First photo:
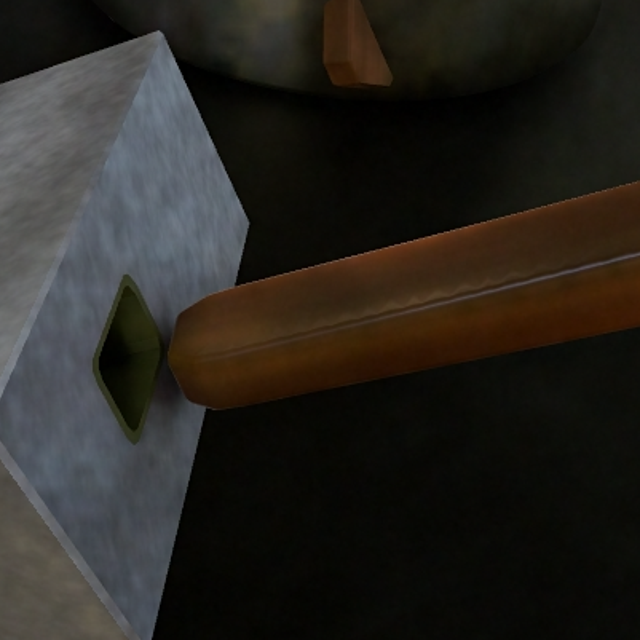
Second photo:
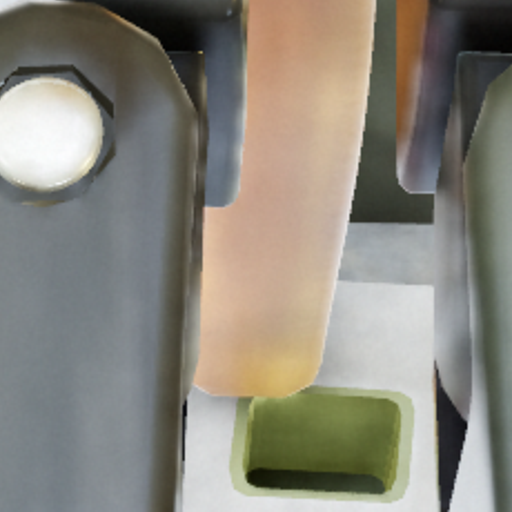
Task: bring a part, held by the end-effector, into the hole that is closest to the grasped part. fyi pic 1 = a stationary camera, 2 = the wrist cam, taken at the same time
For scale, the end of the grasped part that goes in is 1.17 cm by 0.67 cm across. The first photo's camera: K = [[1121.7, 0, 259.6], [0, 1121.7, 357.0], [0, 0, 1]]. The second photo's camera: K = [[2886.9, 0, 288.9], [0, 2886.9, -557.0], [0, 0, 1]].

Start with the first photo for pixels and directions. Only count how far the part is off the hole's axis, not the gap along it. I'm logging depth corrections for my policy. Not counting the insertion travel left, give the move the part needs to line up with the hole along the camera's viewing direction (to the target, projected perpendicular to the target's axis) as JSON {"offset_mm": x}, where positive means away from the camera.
{"offset_mm": -8.4}

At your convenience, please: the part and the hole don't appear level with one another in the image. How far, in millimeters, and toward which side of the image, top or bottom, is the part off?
Toward the bottom, 1.2 mm

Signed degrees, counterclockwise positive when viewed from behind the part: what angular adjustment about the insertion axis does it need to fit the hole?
-2
